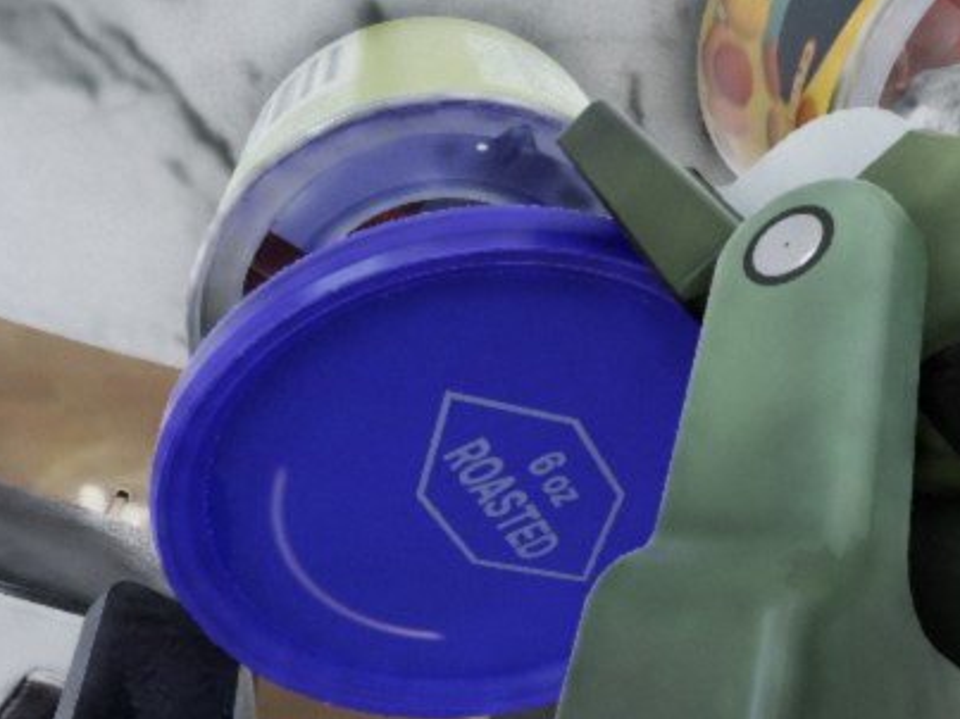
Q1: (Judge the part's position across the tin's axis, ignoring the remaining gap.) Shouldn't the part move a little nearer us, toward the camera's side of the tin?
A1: Yes

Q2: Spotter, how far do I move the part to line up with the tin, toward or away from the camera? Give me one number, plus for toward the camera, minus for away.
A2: +4.9 mm

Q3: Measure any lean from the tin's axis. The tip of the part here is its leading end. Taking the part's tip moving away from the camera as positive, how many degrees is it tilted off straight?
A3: -2°

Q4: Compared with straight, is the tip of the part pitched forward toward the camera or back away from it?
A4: The tip is pitched forward toward the camera.

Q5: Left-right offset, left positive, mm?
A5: -1.2 mm

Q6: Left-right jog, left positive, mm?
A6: 1.2 mm

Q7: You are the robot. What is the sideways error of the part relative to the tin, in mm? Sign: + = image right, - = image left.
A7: +1.2 mm
